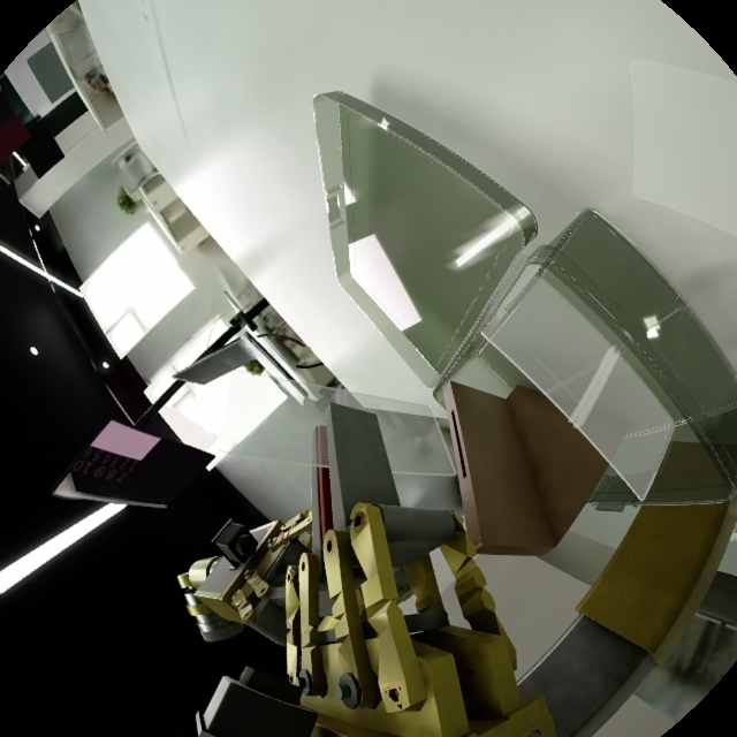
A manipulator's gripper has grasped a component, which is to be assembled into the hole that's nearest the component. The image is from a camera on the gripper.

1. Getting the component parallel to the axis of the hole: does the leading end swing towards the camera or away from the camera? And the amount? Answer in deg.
towards, 12°

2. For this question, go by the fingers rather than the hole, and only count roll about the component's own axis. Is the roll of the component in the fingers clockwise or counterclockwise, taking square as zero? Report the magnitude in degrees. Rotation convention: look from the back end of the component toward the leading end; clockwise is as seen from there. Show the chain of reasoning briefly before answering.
Across its leading end, its midline runs from (430, 406) to (456, 475)
Square in the fingers, that would run from (430, 406) to (456, 475)
So it's rolled about 0°
=> 0°

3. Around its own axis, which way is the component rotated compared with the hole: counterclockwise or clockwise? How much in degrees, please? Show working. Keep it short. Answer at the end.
Across its leading end, its midline runs from (430, 406) to (456, 475)
Matched to the hole, that would run from (430, 406) to (456, 474)
So it's rolled about 1° clockwise
=> clockwise, 1°

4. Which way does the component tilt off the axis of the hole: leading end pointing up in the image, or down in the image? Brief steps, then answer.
Leading end at (442, 438)
50 mm back along its center line: (356, 427)
If it were straight, that would be at (354, 413)
The difference has a component of 12.0 px down in the image
At about 2.04 px/mm, that's 12.0 / 2.04 = 5.9 mm
Its back end leans asin(5.9 / 50) = 7° that way, so its leading end points up in the image
=> up

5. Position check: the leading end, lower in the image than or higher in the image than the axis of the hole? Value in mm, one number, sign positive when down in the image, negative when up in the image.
0.6

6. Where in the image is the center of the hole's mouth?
(458, 441)

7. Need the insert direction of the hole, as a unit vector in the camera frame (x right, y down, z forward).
[0.94, 0.30, 0.16]

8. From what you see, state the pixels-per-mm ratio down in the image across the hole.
1.8

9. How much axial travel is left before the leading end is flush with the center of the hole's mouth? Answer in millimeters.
8.8 mm

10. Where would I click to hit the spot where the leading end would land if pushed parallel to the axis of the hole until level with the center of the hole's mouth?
(456, 441)
